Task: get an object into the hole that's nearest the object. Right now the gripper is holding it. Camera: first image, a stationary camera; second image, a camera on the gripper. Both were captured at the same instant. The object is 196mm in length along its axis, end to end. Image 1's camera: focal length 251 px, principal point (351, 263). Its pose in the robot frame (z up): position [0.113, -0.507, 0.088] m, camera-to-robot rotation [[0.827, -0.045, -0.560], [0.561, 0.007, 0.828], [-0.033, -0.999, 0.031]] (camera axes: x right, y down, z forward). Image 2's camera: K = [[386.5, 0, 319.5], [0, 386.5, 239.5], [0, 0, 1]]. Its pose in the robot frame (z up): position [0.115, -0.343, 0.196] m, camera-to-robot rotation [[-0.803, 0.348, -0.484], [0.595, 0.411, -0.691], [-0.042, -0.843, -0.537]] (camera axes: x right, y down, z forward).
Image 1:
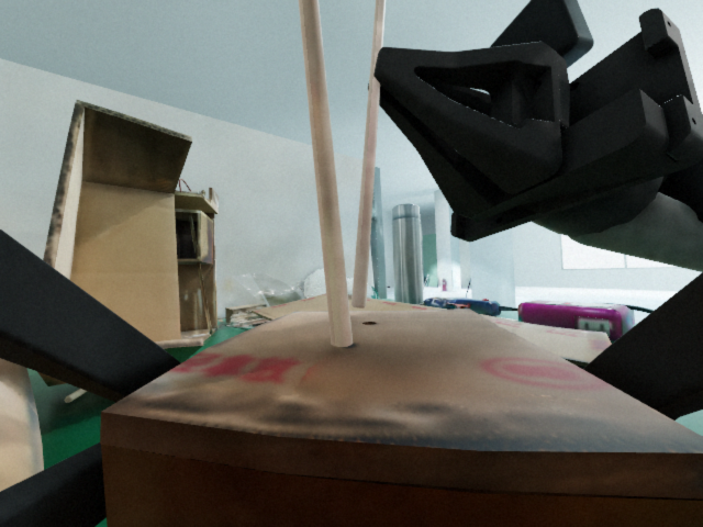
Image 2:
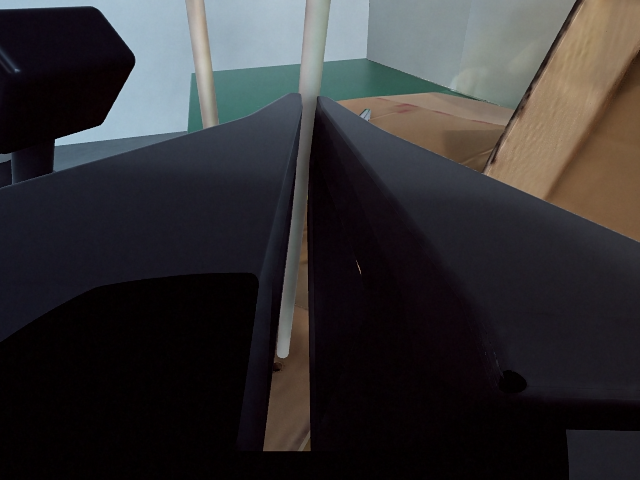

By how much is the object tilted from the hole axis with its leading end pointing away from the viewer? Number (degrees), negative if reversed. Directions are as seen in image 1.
-12

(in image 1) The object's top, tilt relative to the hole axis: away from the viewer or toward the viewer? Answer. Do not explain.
Away

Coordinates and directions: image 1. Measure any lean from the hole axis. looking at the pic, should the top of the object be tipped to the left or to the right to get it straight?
left

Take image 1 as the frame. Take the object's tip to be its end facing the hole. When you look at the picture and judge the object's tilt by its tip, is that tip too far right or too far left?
The tip is too far left.

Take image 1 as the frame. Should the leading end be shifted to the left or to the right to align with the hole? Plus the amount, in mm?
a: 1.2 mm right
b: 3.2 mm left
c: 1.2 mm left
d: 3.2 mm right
d

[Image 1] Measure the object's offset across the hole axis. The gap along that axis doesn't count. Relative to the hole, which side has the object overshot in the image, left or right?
Left

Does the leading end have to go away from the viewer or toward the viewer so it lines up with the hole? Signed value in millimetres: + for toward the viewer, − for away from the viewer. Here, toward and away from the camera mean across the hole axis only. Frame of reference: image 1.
1.6

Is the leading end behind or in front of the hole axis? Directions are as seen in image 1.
Behind
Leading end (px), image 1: (358, 307)
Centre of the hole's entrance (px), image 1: (369, 323)
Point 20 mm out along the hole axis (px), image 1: (367, 259)
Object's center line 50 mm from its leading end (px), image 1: (368, 170)
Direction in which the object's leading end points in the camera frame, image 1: [-0.08, 0.97, -0.24]
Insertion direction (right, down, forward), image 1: [0.03, 1.00, -0.03]
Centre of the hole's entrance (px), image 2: (276, 366)
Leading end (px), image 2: (282, 353)
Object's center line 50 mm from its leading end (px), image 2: (291, 267)
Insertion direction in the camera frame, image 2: [0.04, 0.84, 0.54]
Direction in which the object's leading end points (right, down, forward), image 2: [-0.12, 0.73, 0.67]
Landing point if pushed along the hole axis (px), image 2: (283, 361)
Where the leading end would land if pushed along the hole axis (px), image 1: (359, 322)

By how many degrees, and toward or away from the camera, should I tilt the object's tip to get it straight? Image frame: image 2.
12 degrees, toward the camera.

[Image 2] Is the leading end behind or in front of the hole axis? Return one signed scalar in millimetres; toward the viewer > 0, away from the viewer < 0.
-1.8

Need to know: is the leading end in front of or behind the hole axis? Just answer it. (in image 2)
Behind
